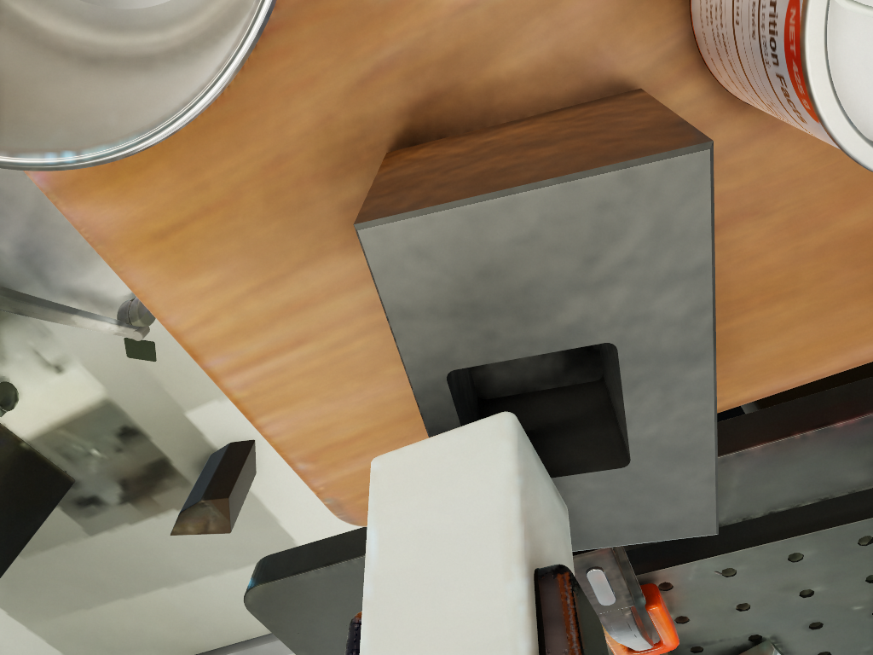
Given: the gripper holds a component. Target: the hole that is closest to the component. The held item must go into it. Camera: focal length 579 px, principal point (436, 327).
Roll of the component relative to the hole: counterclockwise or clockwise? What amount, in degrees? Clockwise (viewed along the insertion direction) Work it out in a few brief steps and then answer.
Across its leading end, its midline runs from (404, 505) to (542, 460)
Matched to the hole, that would run from (398, 495) to (546, 471)
So it's rolled about 12° counterclockwise
Answer: 12° counterclockwise
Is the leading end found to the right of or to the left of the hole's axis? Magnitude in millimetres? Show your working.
Leading end at (471, 483), hole at (542, 421)
Gap along the axis ≈ 9.1 mm
Pushed straight in, it lands at (471, 455)
Its miss has a component of 72.8 px left
Scale that way ≈ 4.16 px/mm
Offset = 72.8 / 4.16 = 17.5 mm
Answer: 17.5 mm left
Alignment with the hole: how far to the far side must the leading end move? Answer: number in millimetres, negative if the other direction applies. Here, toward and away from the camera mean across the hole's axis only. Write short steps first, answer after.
Leading end at (471, 483), hole at (542, 421)
Gap along the axis ≈ 9.1 mm
Pushed straight in, it lands at (471, 455)
Its miss has a component of 30.8 px to the far side
Scale that way ≈ 3.09 px/mm
Offset = 30.8 / 3.09 = 10.0 mm
Answer: -10.0
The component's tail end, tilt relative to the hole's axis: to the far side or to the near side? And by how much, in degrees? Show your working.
If it were straight, the component would be seen about 47° from end-on
It's seen about 47° from end-on
Its tail end leans 47 - 47 = 0°
Answer: 0°
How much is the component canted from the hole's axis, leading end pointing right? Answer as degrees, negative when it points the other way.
-1
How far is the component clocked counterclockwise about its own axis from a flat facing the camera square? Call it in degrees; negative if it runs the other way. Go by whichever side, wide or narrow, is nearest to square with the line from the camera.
24
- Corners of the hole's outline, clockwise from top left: (444, 371), (616, 340), (631, 466), (480, 488)
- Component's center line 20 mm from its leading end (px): (473, 557)
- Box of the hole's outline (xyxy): [444, 340, 631, 488]
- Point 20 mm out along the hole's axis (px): (551, 486)
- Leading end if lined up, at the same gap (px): (546, 448)
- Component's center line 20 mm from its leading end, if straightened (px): (471, 557)
